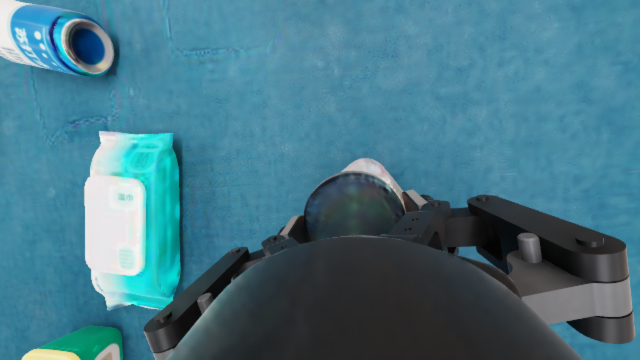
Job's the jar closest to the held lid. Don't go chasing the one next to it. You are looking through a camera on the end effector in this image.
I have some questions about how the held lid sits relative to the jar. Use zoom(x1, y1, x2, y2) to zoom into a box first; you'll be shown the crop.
zoom(290, 140, 440, 290)
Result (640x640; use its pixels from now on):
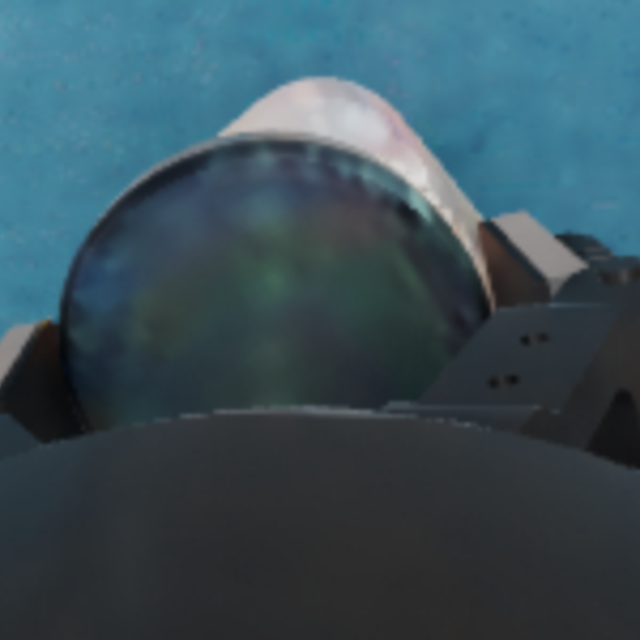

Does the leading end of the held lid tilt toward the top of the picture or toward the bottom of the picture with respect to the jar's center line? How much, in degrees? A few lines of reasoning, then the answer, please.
Leading end at [273, 333]
10 mm back along its center line: [274, 356]
If it were straight, that would be at [273, 346]
The difference has a component of 9.4 px toward the bottom of the picture
At about 6.45 px/mm, that's 9.4 / 6.45 = 1.5 mm
Its back end leans asin(1.5 / 10) = 9° that way, so its leading end points toward the top of the picture
Final answer: 9° up

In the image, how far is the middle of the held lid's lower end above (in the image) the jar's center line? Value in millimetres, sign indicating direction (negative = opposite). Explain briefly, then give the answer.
Leading end at [273, 333], jar at [310, 308]
Gap along the axis ≈ 20.4 mm
Pushed straight on, it lands at [273, 311]
Its miss has a component of 3.7 px toward the bottom of the picture
Scale that way ≈ 5.5 px/mm
Offset = 3.7 / 5.5 = 0.7 mm
Final answer: -0.7
